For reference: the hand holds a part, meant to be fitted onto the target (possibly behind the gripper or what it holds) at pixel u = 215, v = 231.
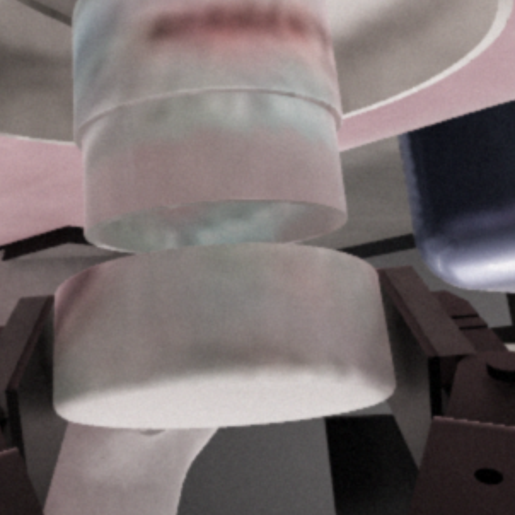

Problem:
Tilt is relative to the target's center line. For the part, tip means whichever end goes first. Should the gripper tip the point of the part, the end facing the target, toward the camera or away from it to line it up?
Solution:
Toward the camera

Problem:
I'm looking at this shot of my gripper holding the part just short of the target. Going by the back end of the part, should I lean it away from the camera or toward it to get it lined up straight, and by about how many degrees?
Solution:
Away from the camera, 7°

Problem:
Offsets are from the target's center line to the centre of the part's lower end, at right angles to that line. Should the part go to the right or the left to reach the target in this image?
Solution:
The right

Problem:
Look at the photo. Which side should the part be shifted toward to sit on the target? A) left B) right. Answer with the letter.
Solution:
B

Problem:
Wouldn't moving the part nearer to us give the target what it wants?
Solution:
Yes
